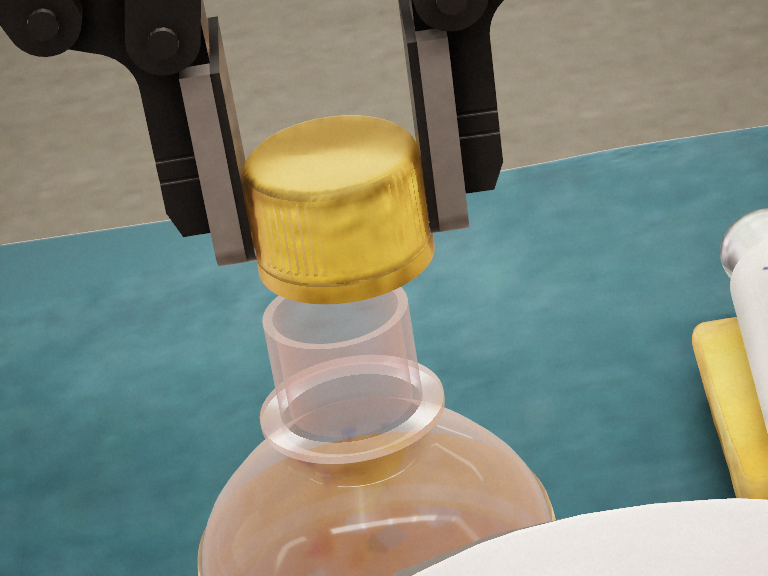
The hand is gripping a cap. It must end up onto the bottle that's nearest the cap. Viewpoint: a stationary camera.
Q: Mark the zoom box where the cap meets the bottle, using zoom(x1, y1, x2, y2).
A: zoom(260, 110, 540, 390)
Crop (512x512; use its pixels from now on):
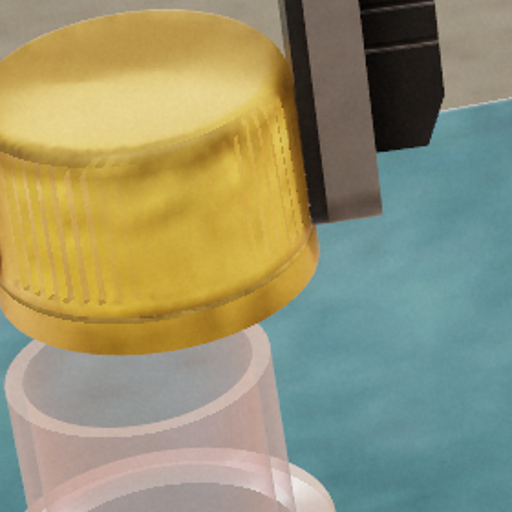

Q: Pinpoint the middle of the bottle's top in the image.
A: (137, 365)

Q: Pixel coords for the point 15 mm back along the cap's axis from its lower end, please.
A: (134, 129)

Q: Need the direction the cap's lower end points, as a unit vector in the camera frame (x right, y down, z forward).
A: [0.14, 0.85, 0.51]

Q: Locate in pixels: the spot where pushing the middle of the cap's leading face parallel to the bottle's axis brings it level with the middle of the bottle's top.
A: (168, 335)

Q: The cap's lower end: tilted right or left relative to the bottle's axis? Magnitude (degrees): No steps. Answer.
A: 0°

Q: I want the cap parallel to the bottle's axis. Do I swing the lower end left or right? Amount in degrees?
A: 0°

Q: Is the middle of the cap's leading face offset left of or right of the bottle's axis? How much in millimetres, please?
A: 3 mm right

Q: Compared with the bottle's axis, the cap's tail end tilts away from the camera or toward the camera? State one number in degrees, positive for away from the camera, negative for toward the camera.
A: -1

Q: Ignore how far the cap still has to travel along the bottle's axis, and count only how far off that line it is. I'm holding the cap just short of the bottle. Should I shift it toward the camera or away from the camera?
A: I should shift it toward the camera.

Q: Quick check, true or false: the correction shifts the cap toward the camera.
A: True

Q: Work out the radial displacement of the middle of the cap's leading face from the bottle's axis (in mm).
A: 6
